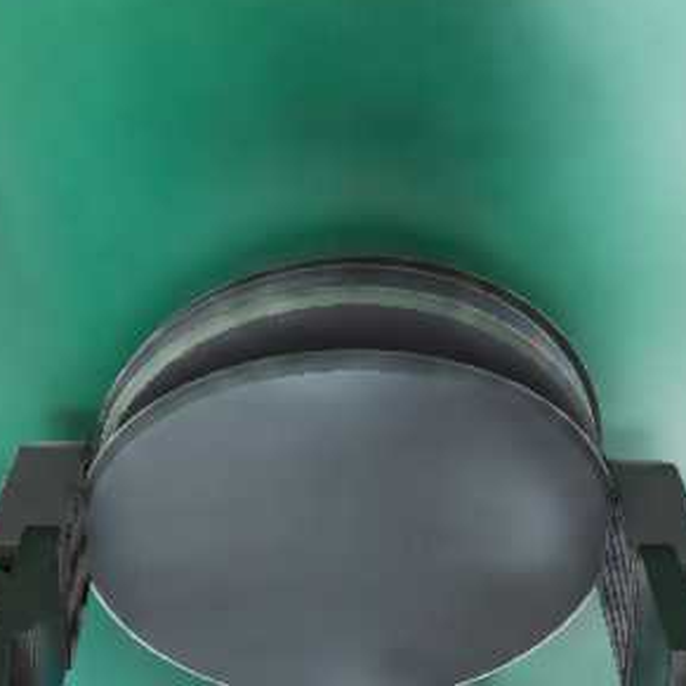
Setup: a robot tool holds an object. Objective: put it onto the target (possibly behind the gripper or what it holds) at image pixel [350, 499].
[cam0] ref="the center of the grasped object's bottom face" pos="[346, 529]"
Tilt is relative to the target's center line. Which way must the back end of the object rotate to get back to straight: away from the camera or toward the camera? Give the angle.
Toward the camera, 6°

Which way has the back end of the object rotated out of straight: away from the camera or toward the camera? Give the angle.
Away from the camera, 6°

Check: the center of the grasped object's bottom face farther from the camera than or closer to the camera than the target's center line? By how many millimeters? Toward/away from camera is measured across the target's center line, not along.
3 mm closer

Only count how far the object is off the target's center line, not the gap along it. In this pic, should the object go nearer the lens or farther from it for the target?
Farther

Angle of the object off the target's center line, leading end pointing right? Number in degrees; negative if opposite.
0

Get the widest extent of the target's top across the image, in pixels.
510

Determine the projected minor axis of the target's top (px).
371

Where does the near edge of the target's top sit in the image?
[345, 296]

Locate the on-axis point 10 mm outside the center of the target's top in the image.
[352, 567]

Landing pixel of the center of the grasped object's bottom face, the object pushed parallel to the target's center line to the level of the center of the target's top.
[345, 483]

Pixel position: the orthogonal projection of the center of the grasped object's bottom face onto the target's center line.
[351, 546]

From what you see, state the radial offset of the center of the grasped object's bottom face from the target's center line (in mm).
3
